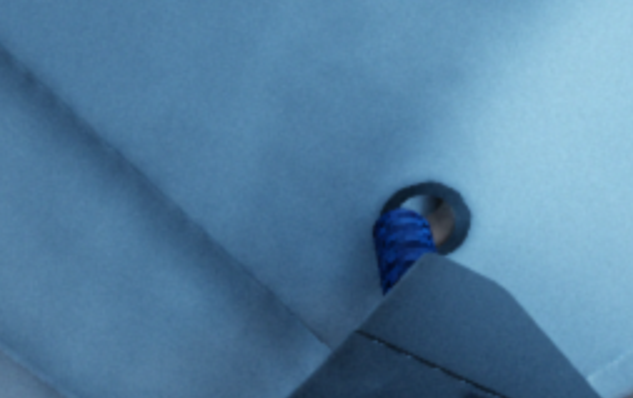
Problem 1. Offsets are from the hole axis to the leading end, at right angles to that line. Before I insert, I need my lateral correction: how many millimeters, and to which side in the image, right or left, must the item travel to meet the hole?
3.3 mm, right

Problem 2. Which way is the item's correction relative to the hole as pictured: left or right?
Right

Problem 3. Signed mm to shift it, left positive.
-3.3 mm

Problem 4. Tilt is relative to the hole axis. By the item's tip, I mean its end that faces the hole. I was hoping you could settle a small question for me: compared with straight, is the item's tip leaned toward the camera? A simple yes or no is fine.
Yes
